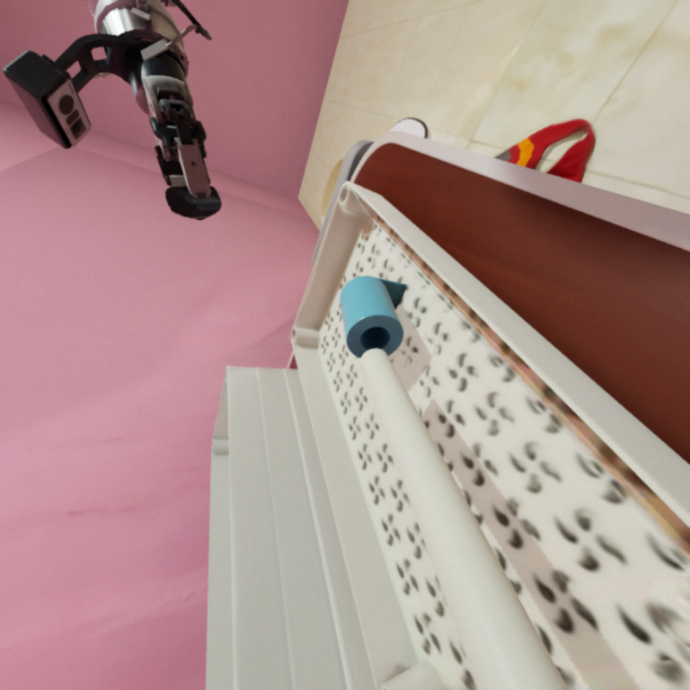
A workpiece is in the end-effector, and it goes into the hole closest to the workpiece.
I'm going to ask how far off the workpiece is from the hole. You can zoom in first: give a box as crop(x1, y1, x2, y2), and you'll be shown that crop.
crop(280, 320, 430, 470)
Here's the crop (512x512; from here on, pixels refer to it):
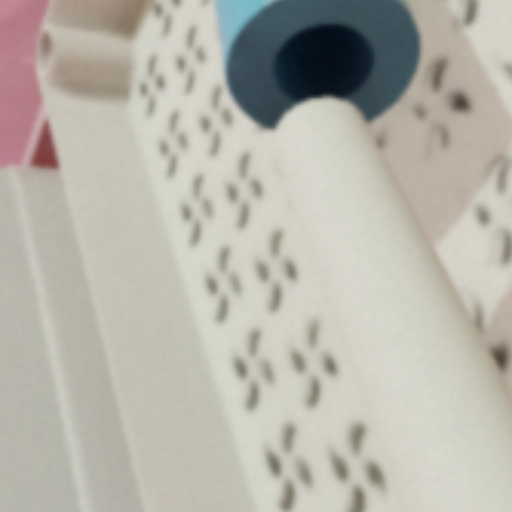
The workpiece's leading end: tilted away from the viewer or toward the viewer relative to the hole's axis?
Away
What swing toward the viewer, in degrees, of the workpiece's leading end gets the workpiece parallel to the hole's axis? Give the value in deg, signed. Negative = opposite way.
+8.7
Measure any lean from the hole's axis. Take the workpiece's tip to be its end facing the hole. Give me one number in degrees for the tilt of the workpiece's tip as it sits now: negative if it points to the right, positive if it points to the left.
+6.1°
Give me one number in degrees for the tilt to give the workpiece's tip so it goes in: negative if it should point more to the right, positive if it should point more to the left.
-6.1°
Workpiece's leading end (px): (319, 139)
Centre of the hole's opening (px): (323, 65)
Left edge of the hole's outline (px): (274, 78)
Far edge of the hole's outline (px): (332, 102)
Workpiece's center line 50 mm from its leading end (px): (426, 378)
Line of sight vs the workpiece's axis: 35.7 degrees
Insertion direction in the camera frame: [-0.09, -0.64, 0.77]
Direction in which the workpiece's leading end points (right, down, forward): [-0.15, -0.49, 0.86]
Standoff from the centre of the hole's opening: 18 mm
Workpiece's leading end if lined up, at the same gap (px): (343, 136)
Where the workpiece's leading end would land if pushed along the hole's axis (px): (302, 68)
